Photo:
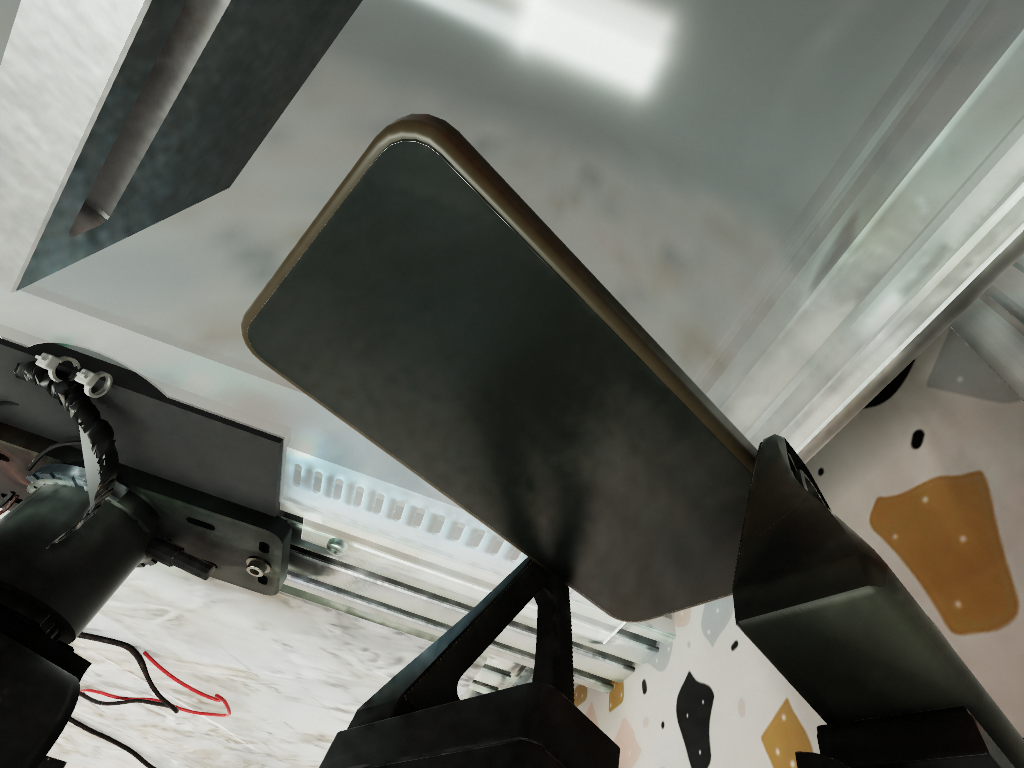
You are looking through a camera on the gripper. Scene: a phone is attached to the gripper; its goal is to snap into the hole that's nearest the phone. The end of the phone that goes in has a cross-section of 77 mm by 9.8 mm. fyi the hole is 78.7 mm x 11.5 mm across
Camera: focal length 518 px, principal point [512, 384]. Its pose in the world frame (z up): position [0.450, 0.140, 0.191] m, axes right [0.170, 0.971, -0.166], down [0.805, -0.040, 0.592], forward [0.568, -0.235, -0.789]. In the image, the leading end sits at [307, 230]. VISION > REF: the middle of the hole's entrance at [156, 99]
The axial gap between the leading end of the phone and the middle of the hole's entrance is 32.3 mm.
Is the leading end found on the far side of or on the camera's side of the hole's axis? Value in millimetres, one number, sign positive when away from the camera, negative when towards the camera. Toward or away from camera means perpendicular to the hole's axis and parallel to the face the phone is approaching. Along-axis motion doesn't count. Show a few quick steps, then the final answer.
Leading end at [307, 230], hole at [156, 99]
Gap along the axis ≈ 32.3 mm
Pushed straight in, it lands at [173, 102]
Its miss has a component of 13.5 px away from the camera
Scale that way ≈ 2.36 px/mm
Offset = 13.5 / 2.36 = 5.7 mm
Final answer: 5.7
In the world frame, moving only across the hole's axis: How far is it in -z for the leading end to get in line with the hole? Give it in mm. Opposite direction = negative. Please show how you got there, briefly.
Move down in the image ≈ 1.9 mm, along [0.43, -0.68, 0.59]
Move away from the camera ≈ -5.7 mm, along [0.32, -0.50, -0.80]
z: 1.9 × 0.59 + -5.7 × -0.8 = 5.7 mm
Final answer: -5.7
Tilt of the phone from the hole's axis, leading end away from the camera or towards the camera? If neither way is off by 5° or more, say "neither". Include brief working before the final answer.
Leading end at [307, 230]
50 mm back along its center line: [475, 375]
If it were straight, that would be at [467, 383]
The difference has a component of 1.0 px towards the camera
At about 1.2 px/mm, that's 1.0 / 1.2 = 0.8 mm
Its tail end leans asin(0.8 / 50) = 1° that way, so its leading end points away from the camera
Final answer: neither
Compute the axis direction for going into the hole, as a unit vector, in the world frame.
[-0.85, -0.53, 0.00]
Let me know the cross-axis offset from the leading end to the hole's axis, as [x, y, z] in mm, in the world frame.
[-1.0, 1.6, 5.7]
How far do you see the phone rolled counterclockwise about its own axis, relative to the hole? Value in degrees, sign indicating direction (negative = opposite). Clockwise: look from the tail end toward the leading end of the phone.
1
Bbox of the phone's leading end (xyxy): [232, 106, 404, 326]
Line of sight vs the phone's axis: 84°
